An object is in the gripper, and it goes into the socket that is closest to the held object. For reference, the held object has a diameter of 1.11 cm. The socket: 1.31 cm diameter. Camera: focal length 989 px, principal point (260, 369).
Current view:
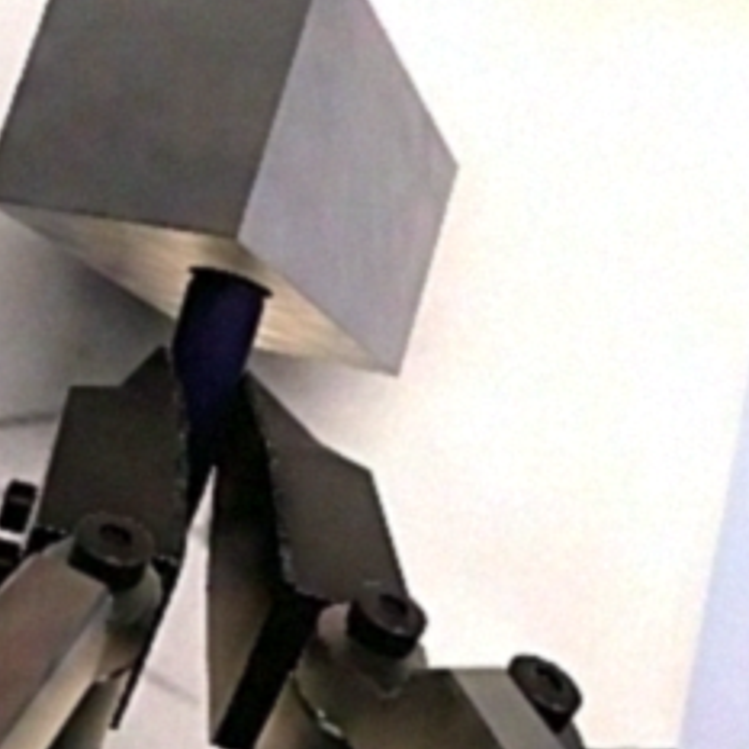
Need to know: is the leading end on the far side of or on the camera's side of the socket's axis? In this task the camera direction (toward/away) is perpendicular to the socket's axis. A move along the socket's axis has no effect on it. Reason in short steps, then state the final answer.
Leading end at (228, 287), socket at (230, 282)
Gap along the axis ≈ 2.4 mm
Pushed straight in, it lands at (233, 271)
Its miss has a component of 11.8 px towards the camera
Scale that way ≈ 1.54 px/mm
Offset = 11.8 / 1.54 = 7.7 mm
Final answer: Camera's side
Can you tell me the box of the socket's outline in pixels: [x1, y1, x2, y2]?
[188, 265, 272, 298]
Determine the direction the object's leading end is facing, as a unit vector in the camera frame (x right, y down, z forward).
[0.28, -0.95, 0.13]
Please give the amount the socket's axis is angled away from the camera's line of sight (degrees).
78°
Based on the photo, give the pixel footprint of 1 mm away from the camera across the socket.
1.5
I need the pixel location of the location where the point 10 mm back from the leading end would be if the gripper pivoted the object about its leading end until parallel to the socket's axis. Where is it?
(207, 355)
